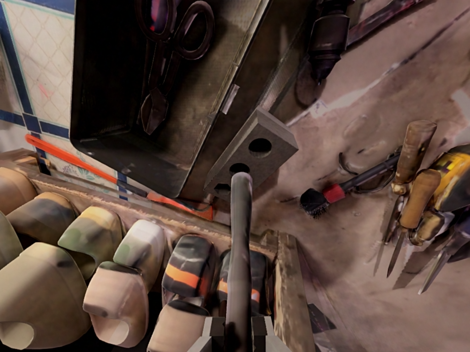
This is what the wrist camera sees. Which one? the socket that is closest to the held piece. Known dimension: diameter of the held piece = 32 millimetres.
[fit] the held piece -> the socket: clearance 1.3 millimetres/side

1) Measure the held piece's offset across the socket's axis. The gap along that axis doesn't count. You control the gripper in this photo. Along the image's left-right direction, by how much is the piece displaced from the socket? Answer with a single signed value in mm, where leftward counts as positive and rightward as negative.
-4.5 mm
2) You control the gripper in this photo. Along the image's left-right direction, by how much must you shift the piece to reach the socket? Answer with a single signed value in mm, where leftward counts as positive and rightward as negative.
+4.5 mm
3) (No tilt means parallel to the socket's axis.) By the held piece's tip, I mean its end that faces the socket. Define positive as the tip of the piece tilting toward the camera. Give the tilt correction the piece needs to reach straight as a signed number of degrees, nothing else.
2
